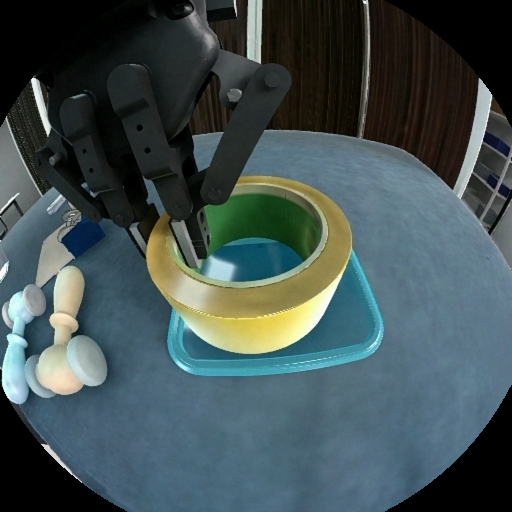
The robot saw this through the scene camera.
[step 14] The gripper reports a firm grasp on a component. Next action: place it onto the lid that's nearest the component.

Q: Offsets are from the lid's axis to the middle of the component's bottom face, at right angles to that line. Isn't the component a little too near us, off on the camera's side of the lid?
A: No
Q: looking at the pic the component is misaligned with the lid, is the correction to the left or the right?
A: to the right
